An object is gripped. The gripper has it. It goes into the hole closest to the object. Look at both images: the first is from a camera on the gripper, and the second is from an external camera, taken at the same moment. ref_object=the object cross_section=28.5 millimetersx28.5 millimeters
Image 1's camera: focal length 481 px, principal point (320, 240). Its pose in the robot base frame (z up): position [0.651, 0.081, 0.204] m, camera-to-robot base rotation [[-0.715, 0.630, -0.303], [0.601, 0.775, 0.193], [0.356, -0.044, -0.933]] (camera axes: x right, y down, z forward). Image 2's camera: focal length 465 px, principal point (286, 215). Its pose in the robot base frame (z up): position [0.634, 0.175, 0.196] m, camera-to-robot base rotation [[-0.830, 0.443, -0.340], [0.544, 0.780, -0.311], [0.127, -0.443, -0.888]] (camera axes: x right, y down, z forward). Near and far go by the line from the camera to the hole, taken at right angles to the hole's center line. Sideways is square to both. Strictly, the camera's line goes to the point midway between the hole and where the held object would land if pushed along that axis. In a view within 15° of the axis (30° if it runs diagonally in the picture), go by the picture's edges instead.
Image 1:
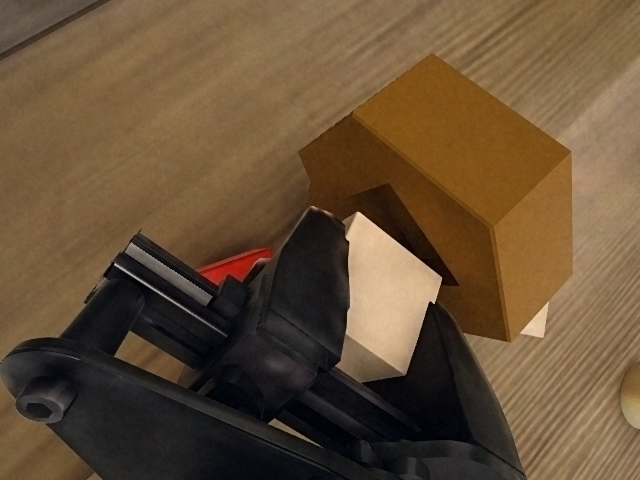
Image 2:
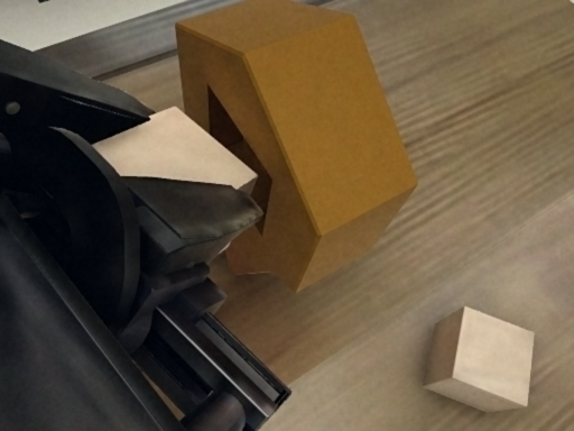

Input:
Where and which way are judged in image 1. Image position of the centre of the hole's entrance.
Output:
(393, 239)
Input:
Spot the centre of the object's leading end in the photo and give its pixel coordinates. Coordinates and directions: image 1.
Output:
(367, 261)
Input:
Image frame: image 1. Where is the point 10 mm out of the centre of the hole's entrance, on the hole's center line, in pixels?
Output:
(367, 262)
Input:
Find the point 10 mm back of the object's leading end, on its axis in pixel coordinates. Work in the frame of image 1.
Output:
(355, 291)
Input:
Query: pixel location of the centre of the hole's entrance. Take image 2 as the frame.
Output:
(236, 165)
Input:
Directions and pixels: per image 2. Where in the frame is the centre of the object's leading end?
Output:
(203, 179)
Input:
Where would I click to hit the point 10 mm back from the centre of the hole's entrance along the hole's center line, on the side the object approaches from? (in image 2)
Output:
(203, 180)
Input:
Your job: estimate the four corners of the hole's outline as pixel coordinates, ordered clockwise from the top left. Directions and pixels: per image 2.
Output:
(207, 83), (272, 179), (262, 236), (210, 154)
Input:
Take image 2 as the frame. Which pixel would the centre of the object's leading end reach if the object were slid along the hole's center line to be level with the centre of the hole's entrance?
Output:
(236, 165)
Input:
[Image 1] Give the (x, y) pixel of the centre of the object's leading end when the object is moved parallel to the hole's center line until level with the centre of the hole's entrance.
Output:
(392, 239)
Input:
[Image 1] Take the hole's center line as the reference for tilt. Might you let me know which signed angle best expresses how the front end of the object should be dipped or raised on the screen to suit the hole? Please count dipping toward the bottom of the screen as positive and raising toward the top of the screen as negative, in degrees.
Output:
+21°
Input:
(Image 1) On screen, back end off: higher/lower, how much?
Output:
Lower, 21°
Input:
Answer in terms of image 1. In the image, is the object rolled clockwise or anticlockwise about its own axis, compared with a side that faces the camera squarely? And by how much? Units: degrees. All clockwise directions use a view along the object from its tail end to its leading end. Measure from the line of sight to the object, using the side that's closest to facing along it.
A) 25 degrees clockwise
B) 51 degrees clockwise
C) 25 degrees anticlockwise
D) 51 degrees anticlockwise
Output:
A
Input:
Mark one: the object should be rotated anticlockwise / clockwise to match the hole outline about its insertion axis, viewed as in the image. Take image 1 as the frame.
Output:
clockwise
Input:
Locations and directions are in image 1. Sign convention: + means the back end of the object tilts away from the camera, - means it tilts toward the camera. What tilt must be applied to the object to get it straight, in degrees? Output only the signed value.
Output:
+15
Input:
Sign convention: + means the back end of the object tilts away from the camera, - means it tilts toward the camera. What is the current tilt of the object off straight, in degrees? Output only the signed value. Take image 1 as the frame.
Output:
-15
